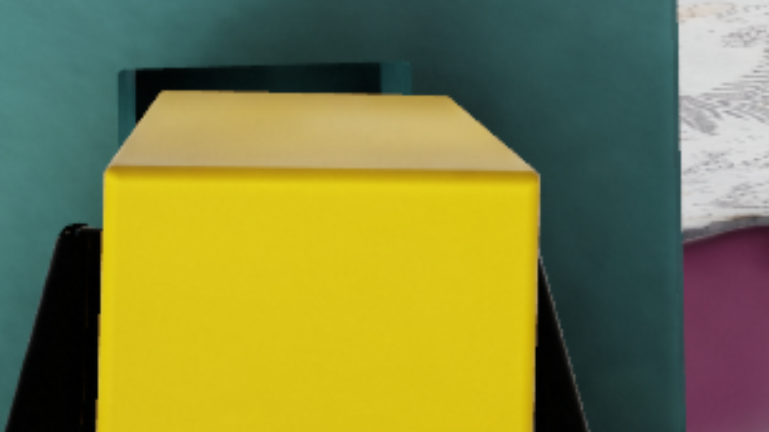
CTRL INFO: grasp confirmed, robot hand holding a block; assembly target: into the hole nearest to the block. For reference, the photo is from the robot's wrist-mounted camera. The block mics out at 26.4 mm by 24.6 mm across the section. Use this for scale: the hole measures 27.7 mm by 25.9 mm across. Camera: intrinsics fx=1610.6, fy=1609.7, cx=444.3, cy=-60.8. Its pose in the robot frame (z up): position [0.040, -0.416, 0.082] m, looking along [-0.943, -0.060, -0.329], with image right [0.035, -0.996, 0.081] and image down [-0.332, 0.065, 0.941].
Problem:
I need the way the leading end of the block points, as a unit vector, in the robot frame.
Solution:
[-0.94, 0.05, -0.33]

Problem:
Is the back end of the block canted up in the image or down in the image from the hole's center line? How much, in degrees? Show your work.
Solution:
Leading end at [302, 227]
50 mm back along its center line: [320, 373]
If it were straight, that would be at [344, 368]
The difference has a component of 4.8 px down in the image
At about 16.66 px/mm, that's 4.8 / 16.66 = 0.3 mm
Its back end leans asin(0.3 / 50) = 0° that way
So: 0 degrees

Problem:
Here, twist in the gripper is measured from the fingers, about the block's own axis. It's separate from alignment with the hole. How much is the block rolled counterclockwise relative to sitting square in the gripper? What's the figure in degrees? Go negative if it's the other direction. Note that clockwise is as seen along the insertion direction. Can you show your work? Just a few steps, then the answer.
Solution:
Across its leading end, its midline runs from [155, 226] to [446, 228]
Square in the fingers, that would run from [155, 228] to [446, 226]
So it's rolled about 1° clockwise
So: -1

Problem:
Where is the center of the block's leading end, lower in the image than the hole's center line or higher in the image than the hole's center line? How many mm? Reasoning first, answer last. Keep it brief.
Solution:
Leading end at [302, 227], hole at [268, 202]
Gap along the axis ≈ 6.4 mm
Pushed straight in, it lands at [299, 216]
Its miss has a component of 14.7 px down in the image
Scale that way ≈ 10.56 px/mm
Offset = 14.7 / 10.56 = 1.4 mm
So: lower, 1.4 mm

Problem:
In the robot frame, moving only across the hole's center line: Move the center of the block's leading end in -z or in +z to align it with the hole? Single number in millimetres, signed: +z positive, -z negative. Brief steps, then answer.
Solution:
Move right ≈ -2.9 mm, along [-0.10, -0.99, 0.04]
Move down in the image ≈ -1.4 mm, along [-0.33, 0.07, 0.94]
z: -2.9 × 0.04 + -1.4 × 0.94 = -1.4 mm
So: -1.4

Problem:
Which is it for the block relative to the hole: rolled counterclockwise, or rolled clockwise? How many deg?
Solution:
clockwise, 3 degrees

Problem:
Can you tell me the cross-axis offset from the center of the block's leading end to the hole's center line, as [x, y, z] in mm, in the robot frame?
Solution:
[0.7, 2.8, -1.4]

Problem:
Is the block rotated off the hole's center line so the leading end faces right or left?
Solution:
right
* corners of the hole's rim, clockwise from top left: [117, 69], [411, 61], [416, 331], [122, 346]
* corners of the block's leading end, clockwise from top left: [159, 89], [450, 94], [442, 363], [151, 362]
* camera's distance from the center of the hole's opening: 15.5 cm
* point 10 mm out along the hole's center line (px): [271, 219]
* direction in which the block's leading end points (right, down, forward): [-0.11, 0.00, 0.99]
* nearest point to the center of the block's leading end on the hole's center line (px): [270, 212]
